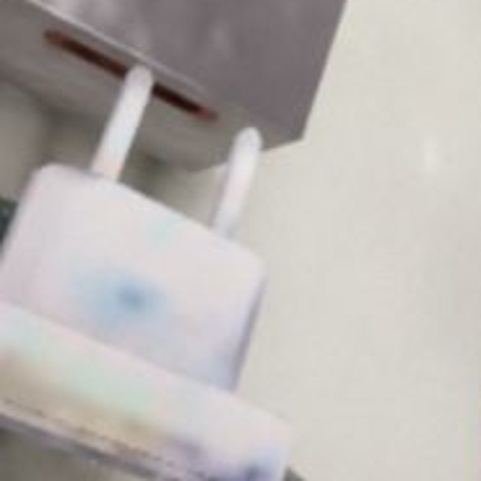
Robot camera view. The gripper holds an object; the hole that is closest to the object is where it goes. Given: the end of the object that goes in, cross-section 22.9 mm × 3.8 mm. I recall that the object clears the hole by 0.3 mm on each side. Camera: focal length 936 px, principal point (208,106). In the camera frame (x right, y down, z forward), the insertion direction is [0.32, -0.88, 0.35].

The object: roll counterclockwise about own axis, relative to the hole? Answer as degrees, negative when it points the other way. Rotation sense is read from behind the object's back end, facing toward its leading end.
-4
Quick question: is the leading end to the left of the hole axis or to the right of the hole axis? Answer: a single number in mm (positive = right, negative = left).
+10.2
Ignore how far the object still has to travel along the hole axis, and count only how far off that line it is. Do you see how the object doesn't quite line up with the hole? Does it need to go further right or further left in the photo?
It needs to go further left.
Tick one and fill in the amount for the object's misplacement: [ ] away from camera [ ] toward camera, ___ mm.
Toward camera, 6.4 mm
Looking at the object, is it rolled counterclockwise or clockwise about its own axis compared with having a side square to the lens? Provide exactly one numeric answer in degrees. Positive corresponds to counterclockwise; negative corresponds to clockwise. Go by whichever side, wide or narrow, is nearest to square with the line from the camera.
-24
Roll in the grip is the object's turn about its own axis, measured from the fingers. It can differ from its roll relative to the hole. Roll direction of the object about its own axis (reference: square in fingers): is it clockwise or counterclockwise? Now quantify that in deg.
Clockwise, 3 degrees
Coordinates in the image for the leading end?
(199,100)
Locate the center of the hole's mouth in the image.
(132,77)
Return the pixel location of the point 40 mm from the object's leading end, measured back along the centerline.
(101,379)
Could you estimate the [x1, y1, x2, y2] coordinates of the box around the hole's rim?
[61, 40, 199, 112]
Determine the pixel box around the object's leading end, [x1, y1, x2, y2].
[125, 59, 269, 139]
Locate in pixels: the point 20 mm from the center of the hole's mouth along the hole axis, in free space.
(82,201)
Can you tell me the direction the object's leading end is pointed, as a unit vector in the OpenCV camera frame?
[0.30, -0.86, 0.41]
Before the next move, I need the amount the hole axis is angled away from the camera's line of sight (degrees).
69 degrees
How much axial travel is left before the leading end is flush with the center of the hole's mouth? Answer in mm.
2.0 mm
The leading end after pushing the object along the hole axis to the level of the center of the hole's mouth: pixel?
(203,88)
